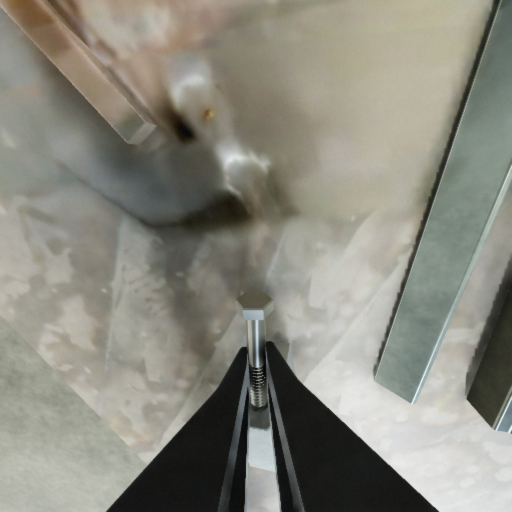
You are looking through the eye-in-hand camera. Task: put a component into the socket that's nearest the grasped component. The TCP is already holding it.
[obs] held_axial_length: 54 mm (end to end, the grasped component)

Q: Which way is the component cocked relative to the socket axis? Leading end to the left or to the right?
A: Left
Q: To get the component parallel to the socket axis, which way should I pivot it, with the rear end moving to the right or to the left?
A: Left
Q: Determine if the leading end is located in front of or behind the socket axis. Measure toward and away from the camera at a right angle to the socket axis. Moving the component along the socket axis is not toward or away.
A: In front
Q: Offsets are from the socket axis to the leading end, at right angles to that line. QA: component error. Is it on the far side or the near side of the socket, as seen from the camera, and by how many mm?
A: Near side, 2.1 mm
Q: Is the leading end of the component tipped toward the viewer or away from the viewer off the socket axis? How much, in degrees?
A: Away, 4°
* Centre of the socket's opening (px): (259, 401)
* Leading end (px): (259, 400)
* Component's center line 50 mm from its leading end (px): (254, 308)
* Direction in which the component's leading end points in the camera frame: [0.04, 0.93, 0.37]
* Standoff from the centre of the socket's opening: 3.0 mm
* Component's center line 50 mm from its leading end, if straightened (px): (233, 308)
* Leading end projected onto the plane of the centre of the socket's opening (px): (260, 405)
